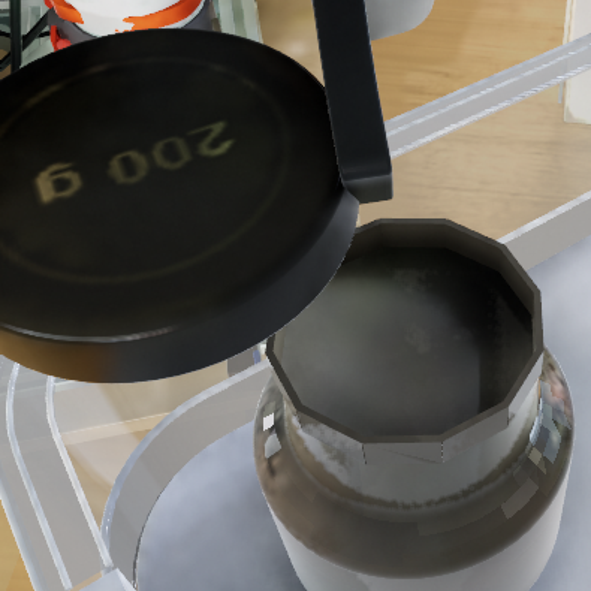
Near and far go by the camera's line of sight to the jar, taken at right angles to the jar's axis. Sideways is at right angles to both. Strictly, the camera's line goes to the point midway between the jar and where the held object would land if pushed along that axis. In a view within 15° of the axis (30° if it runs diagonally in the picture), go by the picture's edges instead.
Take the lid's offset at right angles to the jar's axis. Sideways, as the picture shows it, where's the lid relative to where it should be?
Too far left
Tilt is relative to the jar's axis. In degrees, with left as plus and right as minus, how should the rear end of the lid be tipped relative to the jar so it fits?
-2°
